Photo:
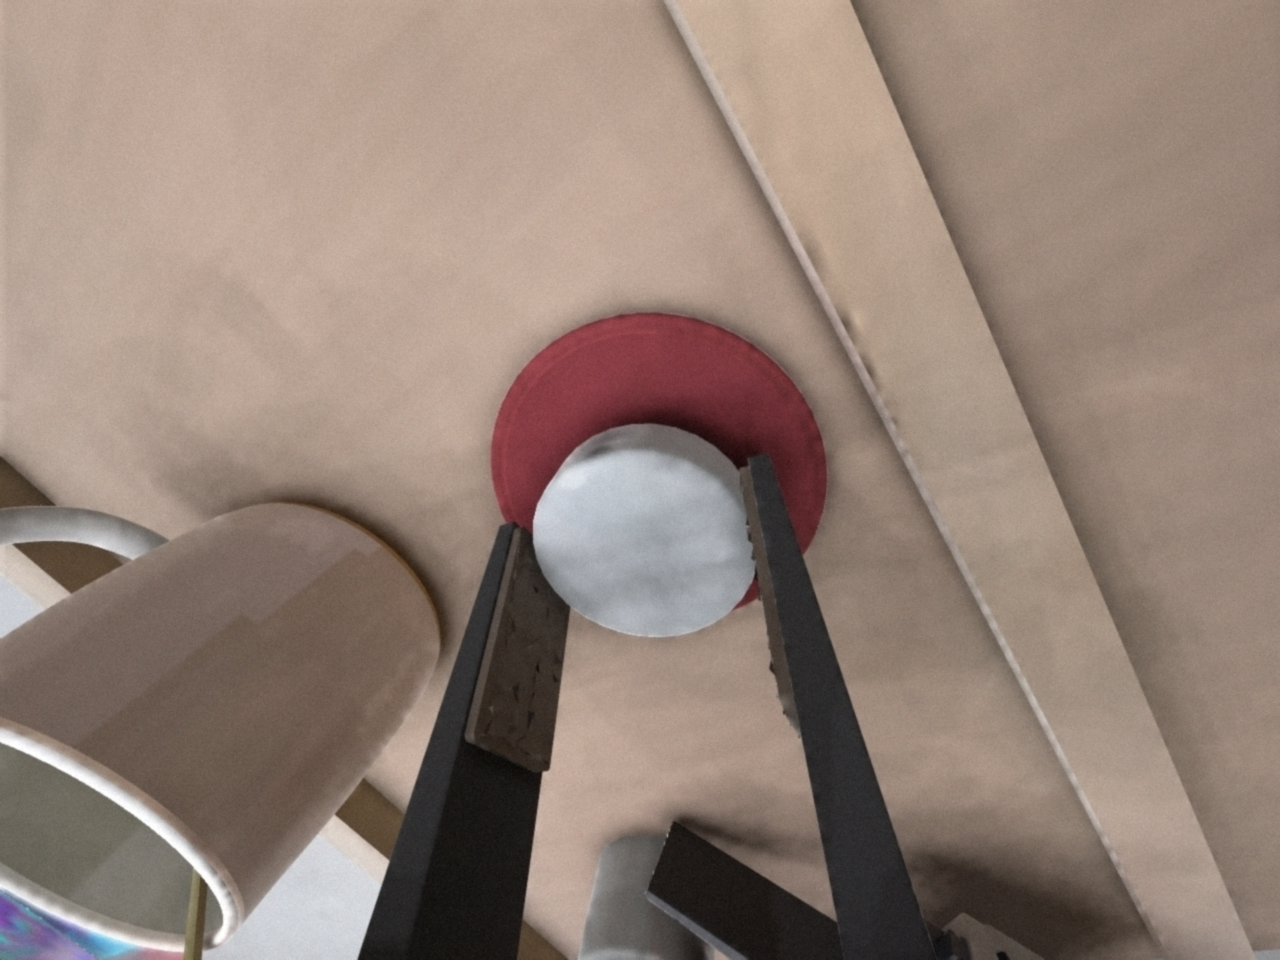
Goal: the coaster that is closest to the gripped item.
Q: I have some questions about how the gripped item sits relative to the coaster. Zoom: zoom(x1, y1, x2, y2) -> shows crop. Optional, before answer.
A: zoom(360, 210, 1000, 850)
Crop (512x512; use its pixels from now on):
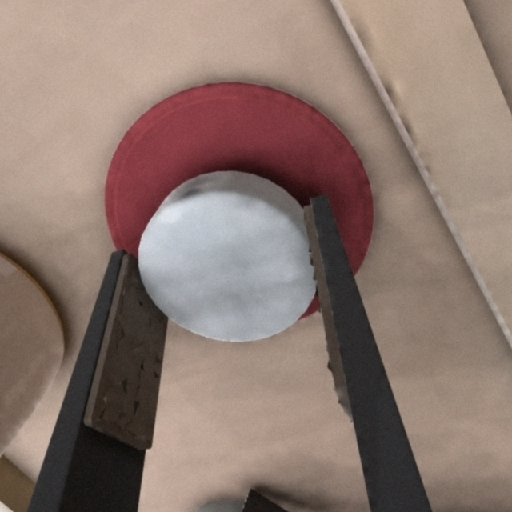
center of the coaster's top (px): [231, 224]
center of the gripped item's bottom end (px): [232, 245]
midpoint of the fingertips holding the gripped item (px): [227, 255]
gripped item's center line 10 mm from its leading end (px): [227, 264]
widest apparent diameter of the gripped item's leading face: 163 px
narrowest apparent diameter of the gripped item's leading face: 137 px
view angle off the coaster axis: 27 degrees
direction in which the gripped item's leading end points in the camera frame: [0.15, -0.46, 0.87]
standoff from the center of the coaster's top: 11 mm
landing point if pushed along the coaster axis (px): [237, 229]
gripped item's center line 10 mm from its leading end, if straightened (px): [227, 263]
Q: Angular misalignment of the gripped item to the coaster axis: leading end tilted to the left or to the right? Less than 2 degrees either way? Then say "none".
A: none
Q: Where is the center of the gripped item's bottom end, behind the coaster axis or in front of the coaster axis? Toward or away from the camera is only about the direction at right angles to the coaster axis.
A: behind
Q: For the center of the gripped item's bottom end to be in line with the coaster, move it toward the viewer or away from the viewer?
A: toward
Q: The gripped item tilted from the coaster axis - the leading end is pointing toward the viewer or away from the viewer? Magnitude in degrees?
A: 3 degrees toward
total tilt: 3 degrees
